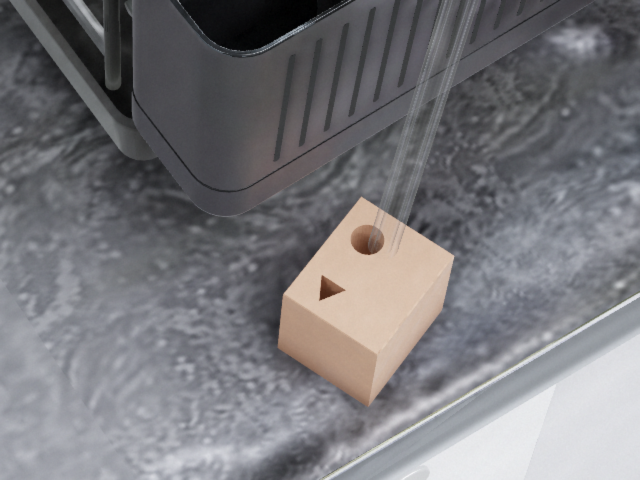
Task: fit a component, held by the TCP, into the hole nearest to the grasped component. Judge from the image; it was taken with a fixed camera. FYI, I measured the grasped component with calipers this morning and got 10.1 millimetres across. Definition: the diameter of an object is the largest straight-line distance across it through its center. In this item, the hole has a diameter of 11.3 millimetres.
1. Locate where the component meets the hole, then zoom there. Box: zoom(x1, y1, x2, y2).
zoom(320, 190, 440, 310)
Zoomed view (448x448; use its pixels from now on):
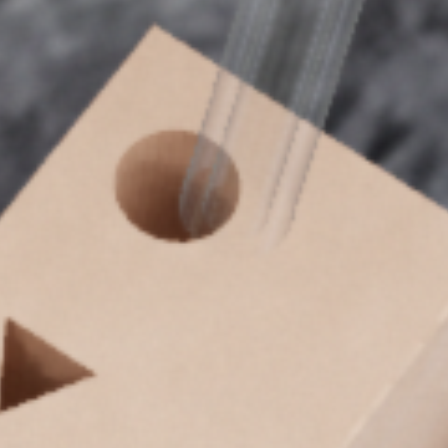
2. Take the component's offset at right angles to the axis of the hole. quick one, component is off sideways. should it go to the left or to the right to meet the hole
to the left
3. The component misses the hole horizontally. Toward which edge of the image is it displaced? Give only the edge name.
right
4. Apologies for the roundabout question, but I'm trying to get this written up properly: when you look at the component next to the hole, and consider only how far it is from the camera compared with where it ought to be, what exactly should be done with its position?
Move it farther from the camera
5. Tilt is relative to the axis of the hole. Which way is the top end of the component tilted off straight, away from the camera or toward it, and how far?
Away from the camera, 6 degrees
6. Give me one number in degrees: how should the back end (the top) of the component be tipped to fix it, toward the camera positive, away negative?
+6°
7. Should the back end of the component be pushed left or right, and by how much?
Left, 4°
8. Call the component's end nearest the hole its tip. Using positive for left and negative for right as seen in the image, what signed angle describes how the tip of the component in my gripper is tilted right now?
4°
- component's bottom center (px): [235, 211]
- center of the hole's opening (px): [177, 185]
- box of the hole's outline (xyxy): [113, 129, 240, 242]
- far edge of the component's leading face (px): [242, 164]
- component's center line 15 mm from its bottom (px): [264, 118]
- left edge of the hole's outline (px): [114, 175]
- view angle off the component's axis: 35 degrees
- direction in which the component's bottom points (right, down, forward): [-0.15, 0.54, 0.83]
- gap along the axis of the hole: 2.9 mm
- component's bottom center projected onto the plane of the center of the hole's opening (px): [232, 226]
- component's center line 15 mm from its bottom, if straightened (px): [249, 131]
